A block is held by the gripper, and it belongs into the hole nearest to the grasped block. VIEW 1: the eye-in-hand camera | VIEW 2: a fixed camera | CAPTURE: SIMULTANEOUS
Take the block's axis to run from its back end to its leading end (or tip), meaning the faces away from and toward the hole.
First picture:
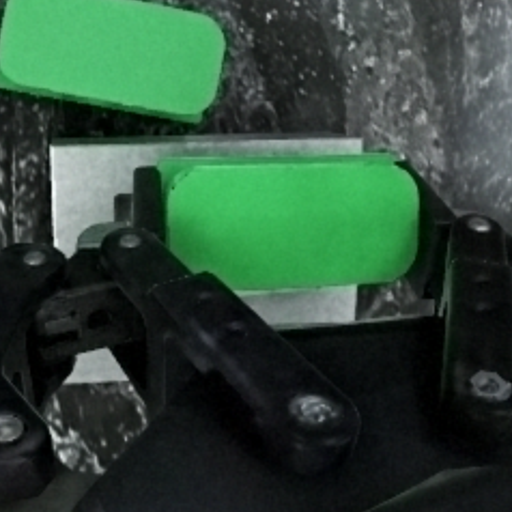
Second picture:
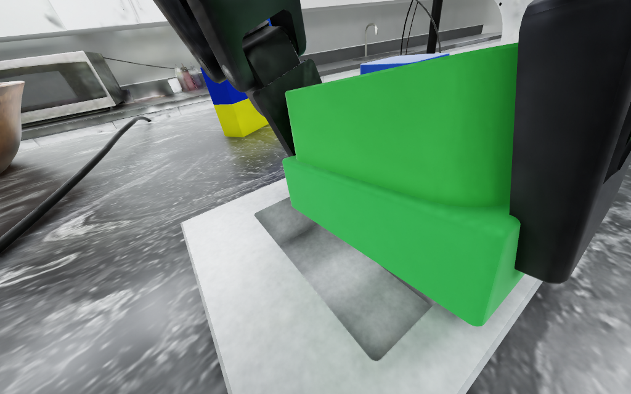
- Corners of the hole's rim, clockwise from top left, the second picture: (252, 214), (318, 182), (465, 272), (375, 364)
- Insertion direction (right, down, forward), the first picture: [-0.13, -0.08, 0.99]
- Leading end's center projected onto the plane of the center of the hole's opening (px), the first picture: (260, 206)
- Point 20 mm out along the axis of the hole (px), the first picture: (244, 262)
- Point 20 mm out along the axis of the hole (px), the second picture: (330, 185)
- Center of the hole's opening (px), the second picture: (335, 236)
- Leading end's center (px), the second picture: (385, 220)
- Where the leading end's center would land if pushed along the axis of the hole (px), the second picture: (384, 237)
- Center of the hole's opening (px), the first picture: (225, 244)
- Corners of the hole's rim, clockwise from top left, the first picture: (113, 193), (327, 184), (323, 288), (116, 304)
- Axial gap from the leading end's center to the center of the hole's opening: 7.3 mm
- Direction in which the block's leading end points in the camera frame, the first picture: [0.02, 0.00, 1.00]
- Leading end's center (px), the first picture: (268, 210)
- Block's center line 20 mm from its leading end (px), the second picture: (384, 154)
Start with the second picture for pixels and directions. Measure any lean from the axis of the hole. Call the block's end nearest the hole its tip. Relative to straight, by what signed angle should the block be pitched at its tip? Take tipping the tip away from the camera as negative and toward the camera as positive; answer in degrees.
-10°
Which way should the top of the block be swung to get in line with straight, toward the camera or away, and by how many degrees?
Toward the camera, 10°
